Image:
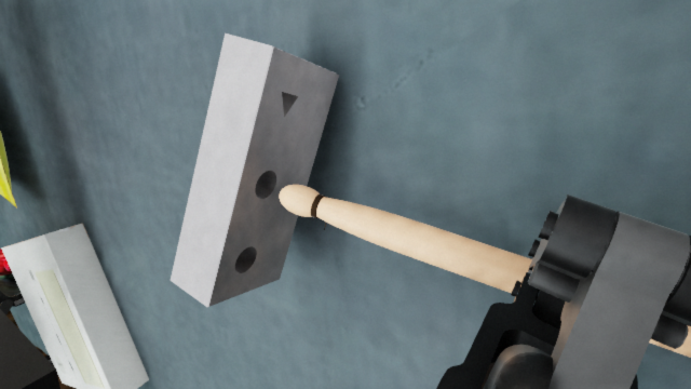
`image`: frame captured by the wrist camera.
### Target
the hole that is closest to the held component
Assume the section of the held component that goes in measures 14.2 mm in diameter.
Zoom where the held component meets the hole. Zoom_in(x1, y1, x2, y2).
zoom_in(210, 120, 370, 280)
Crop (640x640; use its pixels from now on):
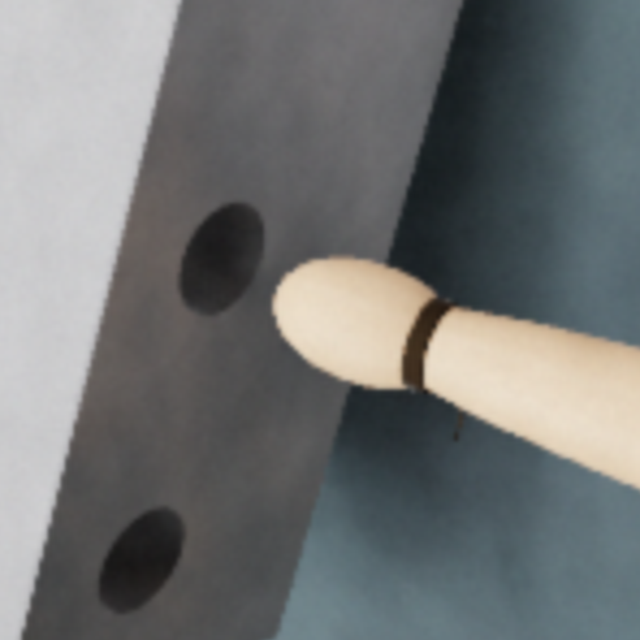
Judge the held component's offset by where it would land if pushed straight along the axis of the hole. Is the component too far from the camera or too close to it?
Too close to the camera, by 2.7 mm.
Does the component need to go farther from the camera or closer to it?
Farther from the camera, by 2.7 mm.
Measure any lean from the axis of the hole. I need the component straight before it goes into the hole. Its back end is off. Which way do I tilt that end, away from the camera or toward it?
Toward the camera.
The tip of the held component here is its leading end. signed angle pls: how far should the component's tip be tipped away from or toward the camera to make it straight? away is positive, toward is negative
+8.9°
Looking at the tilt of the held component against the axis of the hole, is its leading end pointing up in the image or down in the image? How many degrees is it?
6.1 degrees down
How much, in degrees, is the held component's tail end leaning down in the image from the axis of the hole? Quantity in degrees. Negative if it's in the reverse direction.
-6.1
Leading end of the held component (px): [280, 293]
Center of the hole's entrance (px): [223, 259]
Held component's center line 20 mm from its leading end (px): [428, 344]
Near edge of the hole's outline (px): [188, 243]
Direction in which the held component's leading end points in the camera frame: [-0.91, -0.30, 0.28]
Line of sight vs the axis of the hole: 53.6 degrees
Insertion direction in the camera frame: [-0.83, -0.36, 0.43]
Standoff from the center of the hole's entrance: 11.7 mm
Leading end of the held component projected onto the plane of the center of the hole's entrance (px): [208, 258]
